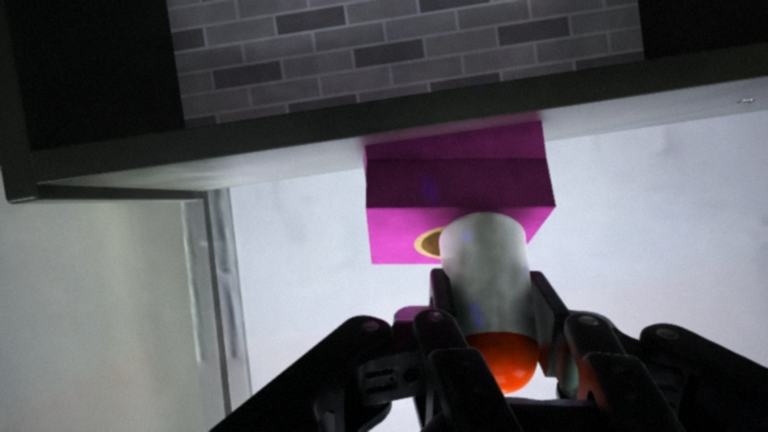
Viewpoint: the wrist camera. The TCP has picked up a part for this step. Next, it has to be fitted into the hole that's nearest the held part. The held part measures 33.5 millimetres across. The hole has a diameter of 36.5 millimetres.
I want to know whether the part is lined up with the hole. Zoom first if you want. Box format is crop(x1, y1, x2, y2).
crop(320, 70, 660, 410)
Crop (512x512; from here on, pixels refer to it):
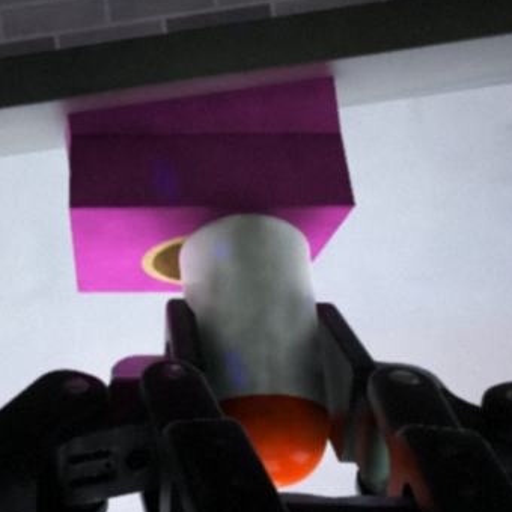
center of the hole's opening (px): (212, 261)
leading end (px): (242, 247)
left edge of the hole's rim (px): (152, 266)
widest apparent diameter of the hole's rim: 121 px
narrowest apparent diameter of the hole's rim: 45 px
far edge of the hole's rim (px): (215, 281)
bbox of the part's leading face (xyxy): [181, 210, 305, 279]
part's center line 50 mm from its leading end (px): (262, 434)
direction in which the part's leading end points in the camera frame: [0.04, -0.80, 0.60]
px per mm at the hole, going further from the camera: 1.2
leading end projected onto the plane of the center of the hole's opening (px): (239, 224)
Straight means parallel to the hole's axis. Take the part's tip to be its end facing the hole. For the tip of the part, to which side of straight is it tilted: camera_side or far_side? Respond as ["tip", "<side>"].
["tip", "far_side"]
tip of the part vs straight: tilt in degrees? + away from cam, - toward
+11°
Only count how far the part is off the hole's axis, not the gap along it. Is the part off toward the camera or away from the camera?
toward the camera
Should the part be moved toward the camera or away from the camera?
away from the camera
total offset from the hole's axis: 25.9 mm
